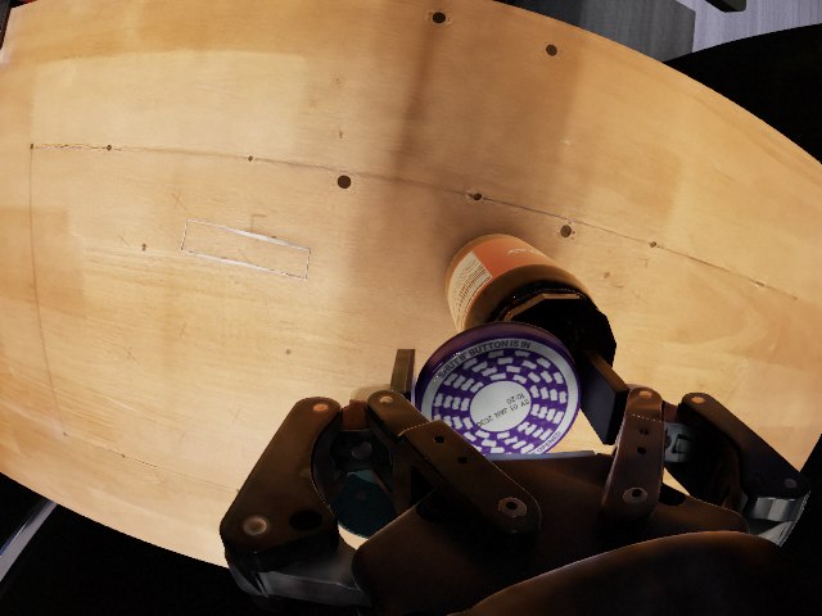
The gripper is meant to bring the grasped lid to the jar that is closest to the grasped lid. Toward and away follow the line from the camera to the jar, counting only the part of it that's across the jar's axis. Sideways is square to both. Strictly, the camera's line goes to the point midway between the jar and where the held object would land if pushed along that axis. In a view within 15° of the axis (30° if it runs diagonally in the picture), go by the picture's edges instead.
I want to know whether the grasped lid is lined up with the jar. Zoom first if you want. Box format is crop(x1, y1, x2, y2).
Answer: crop(320, 80, 800, 560)
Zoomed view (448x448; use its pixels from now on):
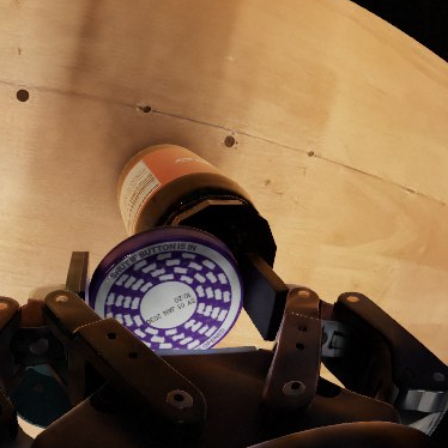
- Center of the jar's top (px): (219, 264)
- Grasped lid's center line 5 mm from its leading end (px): (168, 303)
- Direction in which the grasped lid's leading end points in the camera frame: [0.02, -0.37, 0.93]
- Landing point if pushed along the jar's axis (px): (160, 282)

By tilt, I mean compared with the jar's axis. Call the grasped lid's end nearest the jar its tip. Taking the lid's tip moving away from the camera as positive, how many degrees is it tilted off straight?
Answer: -1.5°

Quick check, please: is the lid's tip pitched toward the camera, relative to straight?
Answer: Yes
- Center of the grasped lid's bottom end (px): (166, 296)

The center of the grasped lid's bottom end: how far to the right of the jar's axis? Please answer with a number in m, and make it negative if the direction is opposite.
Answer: -0.0276

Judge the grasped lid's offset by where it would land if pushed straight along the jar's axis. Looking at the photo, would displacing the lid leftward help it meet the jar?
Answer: No
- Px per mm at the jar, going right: 2.1

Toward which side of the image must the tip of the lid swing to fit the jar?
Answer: Left

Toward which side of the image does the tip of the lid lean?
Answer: Right
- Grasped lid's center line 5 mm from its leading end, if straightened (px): (168, 302)
